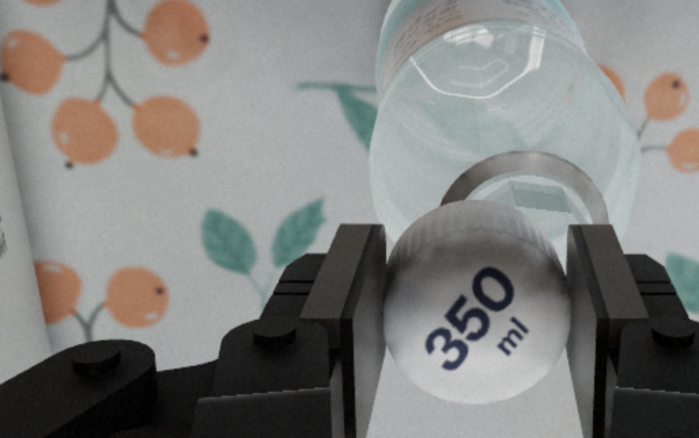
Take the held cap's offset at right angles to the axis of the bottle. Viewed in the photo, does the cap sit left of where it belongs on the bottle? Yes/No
Yes

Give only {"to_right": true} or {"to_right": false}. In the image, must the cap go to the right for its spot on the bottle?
{"to_right": true}

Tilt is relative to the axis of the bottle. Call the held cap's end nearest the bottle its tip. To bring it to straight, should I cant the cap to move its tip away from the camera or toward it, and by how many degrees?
Tip toward the camera, 4.9°
